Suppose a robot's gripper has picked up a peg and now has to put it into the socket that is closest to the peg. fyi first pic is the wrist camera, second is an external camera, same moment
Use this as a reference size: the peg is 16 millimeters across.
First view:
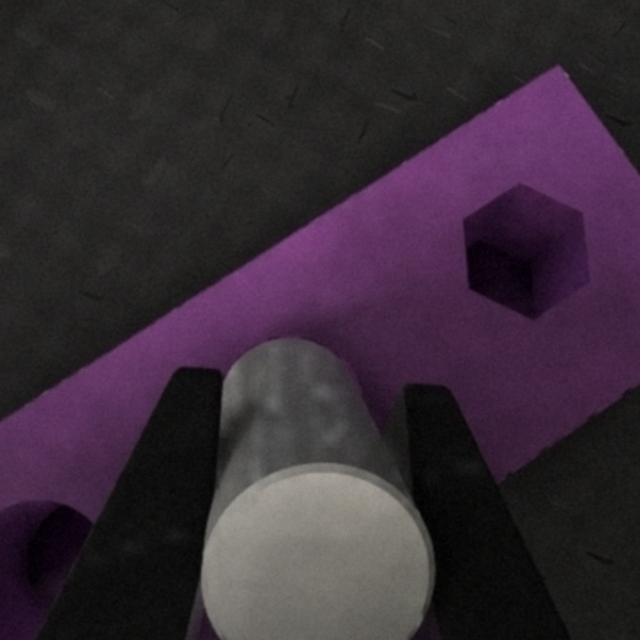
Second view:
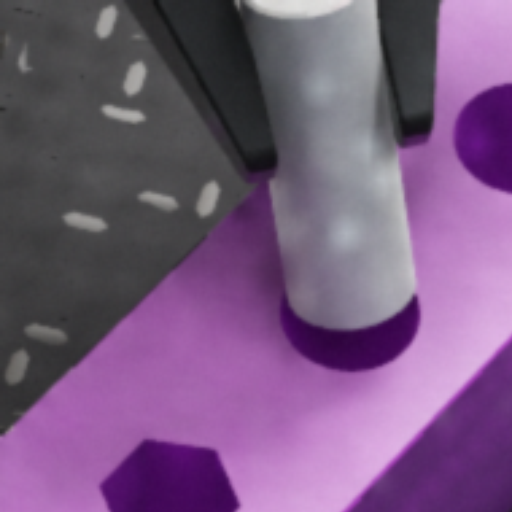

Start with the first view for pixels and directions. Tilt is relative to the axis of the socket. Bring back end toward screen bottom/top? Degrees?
Toward screen top, 18°
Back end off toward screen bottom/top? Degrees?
Toward screen bottom, 18°
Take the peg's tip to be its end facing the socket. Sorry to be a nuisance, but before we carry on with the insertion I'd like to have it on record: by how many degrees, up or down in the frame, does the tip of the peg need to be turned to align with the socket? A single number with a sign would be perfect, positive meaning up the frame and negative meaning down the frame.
-18°
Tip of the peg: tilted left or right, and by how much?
Left by 3°
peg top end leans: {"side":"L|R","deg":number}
{"side":"R","deg":3}
